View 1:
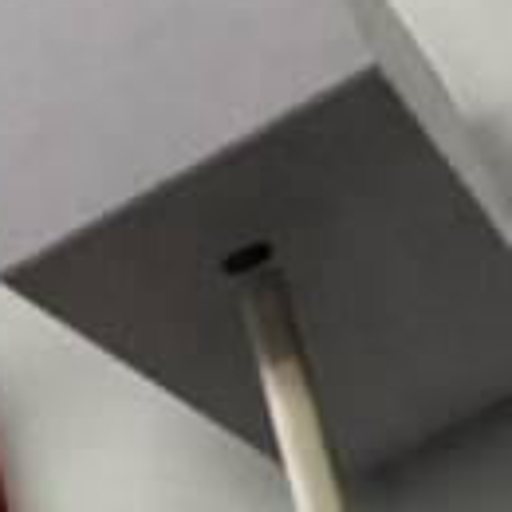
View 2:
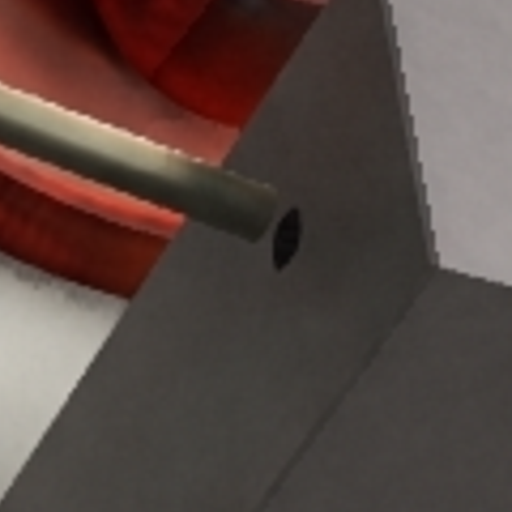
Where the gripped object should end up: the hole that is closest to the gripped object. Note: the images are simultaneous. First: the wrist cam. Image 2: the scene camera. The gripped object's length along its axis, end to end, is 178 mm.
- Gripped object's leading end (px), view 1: [259, 279]
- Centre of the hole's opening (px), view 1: [247, 258]
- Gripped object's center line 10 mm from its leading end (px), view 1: [289, 385]
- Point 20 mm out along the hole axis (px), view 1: [331, 463]
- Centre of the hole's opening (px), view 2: [286, 238]
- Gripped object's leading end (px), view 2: [263, 215]
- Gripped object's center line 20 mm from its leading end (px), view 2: [43, 131]
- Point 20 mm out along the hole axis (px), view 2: [67, 179]
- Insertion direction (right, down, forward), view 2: [0.90, 0.21, 0.39]
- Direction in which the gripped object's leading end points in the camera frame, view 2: [0.89, 0.31, 0.34]
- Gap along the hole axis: 3.5 mm
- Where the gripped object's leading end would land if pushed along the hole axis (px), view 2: [302, 226]
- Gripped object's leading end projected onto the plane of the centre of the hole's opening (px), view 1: [245, 245]
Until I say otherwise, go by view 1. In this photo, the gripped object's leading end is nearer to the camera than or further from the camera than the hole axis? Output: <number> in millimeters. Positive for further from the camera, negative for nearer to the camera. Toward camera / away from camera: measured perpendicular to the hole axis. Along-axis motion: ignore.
-2.7
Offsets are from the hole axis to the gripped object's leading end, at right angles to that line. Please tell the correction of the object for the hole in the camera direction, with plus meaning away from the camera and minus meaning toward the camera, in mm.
+2.7 mm
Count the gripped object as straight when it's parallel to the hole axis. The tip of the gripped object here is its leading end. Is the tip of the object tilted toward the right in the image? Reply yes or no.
yes
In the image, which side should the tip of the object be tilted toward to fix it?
Left
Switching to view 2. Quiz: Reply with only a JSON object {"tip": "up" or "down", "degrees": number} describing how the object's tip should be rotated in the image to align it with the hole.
{"tip": "up", "degrees": 5.5}
